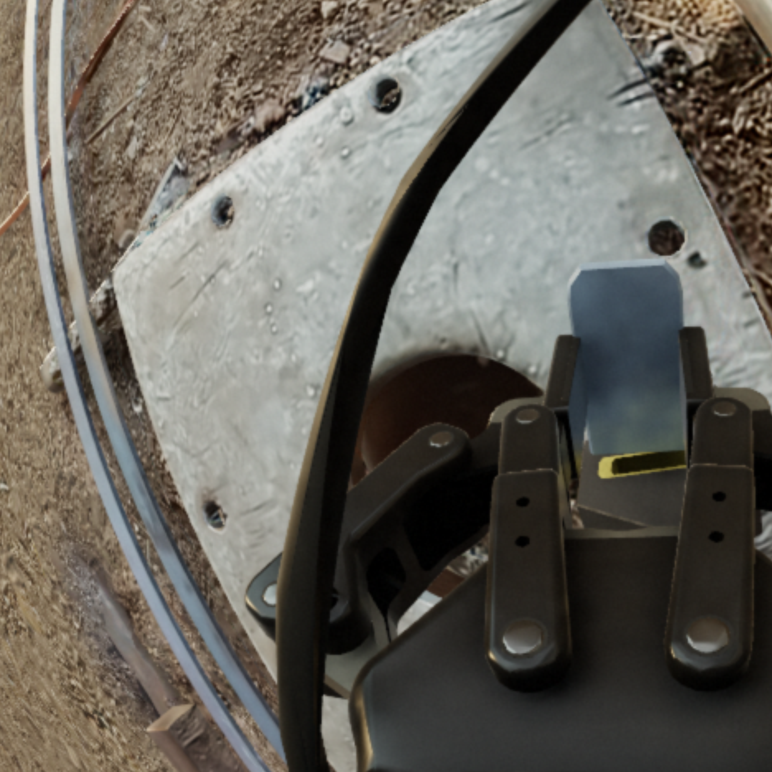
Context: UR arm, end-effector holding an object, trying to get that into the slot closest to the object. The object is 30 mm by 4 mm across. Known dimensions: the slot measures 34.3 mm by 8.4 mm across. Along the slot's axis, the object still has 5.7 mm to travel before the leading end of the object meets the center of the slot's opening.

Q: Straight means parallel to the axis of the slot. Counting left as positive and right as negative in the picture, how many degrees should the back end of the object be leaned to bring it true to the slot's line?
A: 6°

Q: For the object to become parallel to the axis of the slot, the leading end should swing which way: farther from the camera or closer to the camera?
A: Closer

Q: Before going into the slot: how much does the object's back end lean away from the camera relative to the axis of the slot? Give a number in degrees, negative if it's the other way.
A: -6

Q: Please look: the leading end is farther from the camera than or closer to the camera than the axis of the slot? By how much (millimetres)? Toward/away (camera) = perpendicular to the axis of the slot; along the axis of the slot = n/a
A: 1.2 mm farther

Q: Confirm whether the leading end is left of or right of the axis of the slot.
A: Left

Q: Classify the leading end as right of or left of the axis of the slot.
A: Left
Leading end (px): [638, 448]
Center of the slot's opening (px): [664, 459]
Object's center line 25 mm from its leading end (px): [632, 384]
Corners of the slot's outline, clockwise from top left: [611, 458], [717, 443], [720, 460], [610, 475]
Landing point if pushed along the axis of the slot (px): [641, 462]
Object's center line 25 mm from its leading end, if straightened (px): [623, 381]
